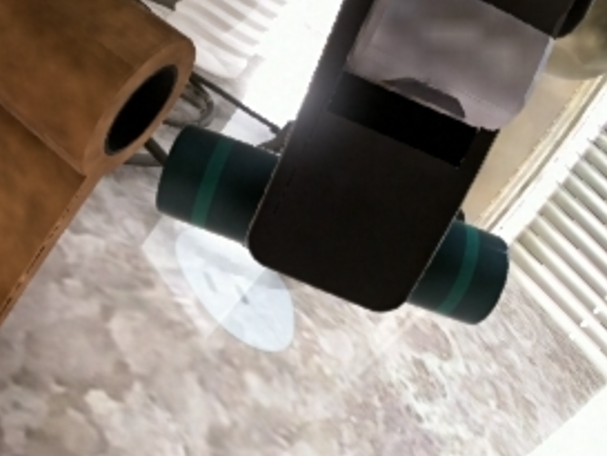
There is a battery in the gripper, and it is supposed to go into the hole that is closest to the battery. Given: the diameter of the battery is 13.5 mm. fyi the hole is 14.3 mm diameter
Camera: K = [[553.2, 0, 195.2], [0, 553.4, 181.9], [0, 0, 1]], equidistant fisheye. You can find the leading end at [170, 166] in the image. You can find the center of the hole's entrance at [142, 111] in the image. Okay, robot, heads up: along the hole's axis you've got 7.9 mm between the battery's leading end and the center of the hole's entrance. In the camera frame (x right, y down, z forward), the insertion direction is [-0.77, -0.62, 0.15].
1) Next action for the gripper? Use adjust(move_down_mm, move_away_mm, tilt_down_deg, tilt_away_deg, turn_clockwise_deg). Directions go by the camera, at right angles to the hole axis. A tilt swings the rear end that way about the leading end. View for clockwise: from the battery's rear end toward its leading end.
adjust(-3.7, -1.8, 18, 0, 0)

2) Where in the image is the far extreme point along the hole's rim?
[152, 120]

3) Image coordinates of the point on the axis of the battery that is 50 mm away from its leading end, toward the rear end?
[491, 283]

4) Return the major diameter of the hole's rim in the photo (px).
100 px

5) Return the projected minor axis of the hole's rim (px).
31 px

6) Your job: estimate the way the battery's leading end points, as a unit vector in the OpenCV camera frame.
[-0.93, -0.34, 0.14]

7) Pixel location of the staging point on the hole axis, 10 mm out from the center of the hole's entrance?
[196, 153]

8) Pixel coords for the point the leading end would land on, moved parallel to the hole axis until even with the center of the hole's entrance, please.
[129, 133]

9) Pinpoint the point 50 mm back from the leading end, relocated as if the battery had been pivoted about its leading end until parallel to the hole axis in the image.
[438, 381]
